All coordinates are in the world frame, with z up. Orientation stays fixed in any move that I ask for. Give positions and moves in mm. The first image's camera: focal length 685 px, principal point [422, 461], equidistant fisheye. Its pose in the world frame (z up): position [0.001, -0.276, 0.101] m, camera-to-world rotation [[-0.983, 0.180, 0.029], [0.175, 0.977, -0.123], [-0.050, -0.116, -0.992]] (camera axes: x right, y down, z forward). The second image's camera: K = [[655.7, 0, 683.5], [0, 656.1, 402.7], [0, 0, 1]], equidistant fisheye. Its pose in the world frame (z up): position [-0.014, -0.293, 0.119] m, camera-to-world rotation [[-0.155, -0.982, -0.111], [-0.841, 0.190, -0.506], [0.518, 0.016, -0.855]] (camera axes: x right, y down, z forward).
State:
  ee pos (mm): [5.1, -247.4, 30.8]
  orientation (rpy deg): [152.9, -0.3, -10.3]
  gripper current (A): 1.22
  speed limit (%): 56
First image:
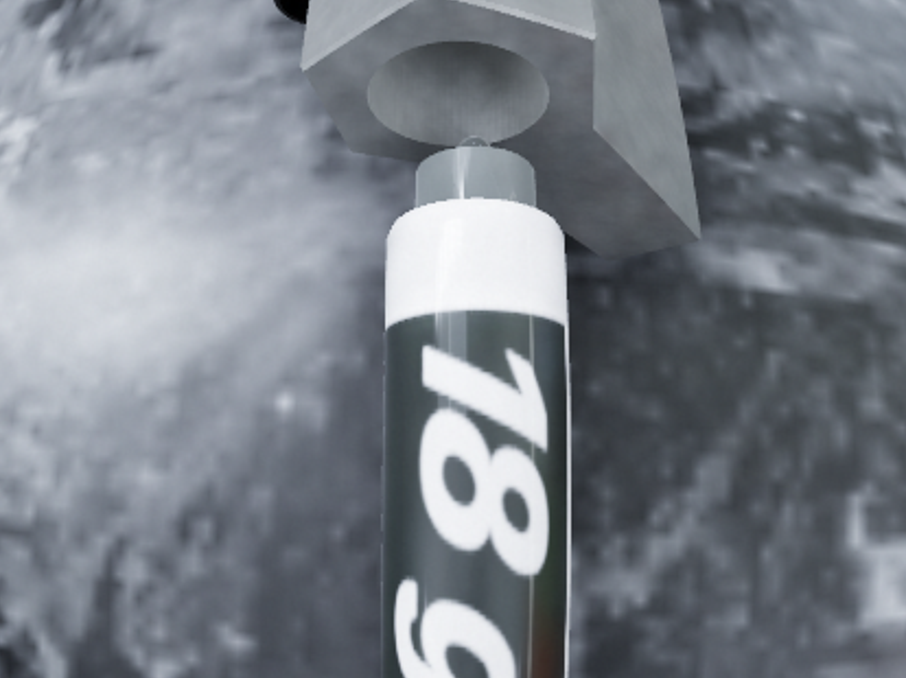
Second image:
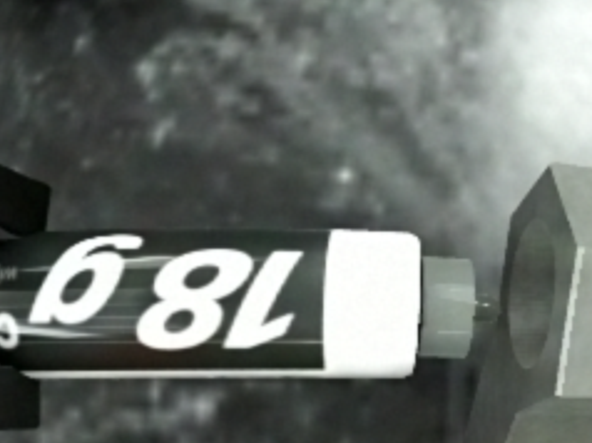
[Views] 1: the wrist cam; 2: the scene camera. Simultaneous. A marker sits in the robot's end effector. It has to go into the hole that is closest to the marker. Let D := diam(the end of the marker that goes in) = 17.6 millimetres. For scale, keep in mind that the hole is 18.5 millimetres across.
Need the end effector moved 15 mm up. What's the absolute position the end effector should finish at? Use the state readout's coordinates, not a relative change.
[5.1, -247.4, 45.8]
